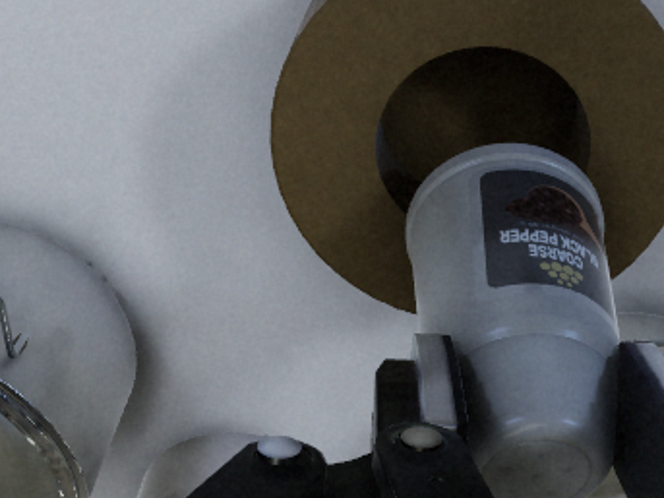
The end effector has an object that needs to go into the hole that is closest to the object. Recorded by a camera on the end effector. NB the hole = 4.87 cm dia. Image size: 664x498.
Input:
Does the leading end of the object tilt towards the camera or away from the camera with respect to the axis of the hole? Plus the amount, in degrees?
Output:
7° towards
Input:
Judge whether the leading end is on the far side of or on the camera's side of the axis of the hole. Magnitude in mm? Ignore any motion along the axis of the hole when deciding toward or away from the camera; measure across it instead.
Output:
16.9 mm to the far side
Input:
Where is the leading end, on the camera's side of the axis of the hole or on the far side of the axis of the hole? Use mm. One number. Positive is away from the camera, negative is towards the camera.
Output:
16.9
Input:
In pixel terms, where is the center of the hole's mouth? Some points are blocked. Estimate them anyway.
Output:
(483, 149)
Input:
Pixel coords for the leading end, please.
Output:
(504, 224)
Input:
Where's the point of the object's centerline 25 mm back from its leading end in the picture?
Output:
(513, 296)
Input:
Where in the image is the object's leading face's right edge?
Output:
(600, 211)
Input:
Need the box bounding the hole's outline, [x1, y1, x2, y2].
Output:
[375, 46, 590, 242]
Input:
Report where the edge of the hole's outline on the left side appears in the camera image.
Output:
(377, 164)
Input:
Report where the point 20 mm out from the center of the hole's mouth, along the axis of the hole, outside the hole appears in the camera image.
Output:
(488, 190)
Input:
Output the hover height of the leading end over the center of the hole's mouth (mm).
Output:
5.2
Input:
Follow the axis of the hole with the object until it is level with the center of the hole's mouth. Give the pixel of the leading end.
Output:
(502, 213)
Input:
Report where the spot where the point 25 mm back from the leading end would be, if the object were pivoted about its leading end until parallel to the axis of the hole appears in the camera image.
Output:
(512, 284)
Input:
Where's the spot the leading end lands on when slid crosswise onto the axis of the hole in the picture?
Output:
(485, 159)
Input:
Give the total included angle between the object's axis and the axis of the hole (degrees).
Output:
7
